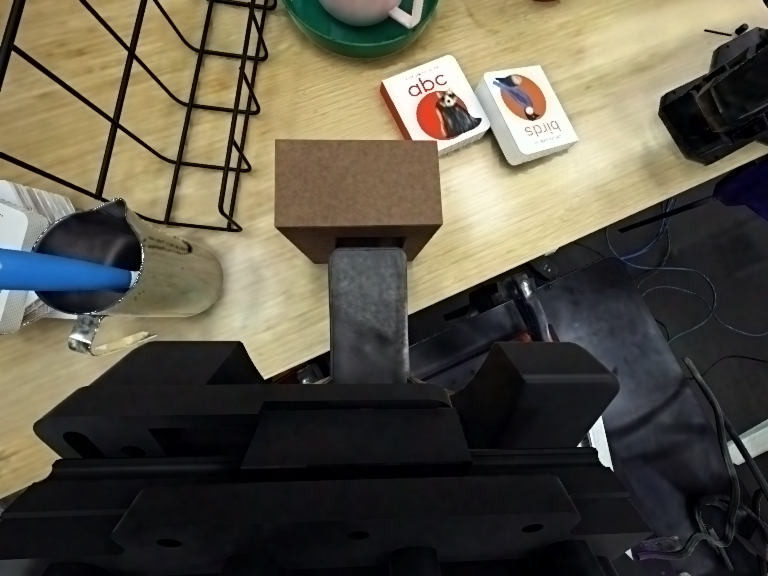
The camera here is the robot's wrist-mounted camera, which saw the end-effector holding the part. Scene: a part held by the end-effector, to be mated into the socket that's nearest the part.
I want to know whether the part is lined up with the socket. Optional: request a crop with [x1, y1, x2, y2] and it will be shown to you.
[230, 170, 500, 440]
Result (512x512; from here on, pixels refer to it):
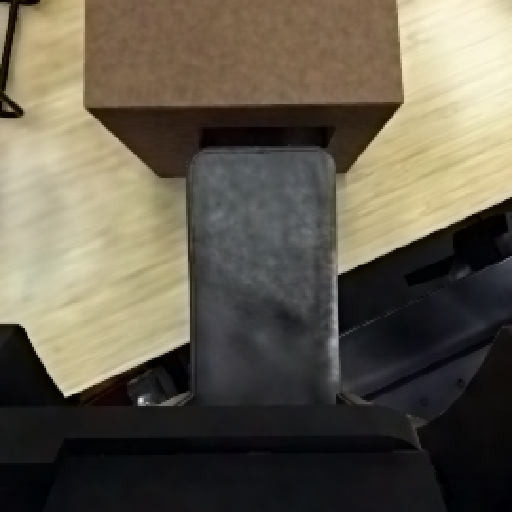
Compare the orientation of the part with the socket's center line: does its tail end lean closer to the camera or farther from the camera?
closer
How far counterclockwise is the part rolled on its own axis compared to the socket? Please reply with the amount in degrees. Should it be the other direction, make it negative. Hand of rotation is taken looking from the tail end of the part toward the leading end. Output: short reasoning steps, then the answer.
Across its leading end, its midline runs from [197, 156] to [319, 154]
Matched to the socket, that would run from [197, 156] to [319, 154]
So it's rolled about 0°
So: 0
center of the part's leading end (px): [258, 155]
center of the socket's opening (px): [264, 139]
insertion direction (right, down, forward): [-0.04, -0.99, 0.11]
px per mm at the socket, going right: 2.5
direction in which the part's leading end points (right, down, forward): [-0.04, -0.99, 0.16]
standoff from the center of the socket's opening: 10.8 mm
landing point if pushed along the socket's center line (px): [257, 127]
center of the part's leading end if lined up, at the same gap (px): [265, 165]
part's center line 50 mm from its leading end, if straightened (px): [263, 292]
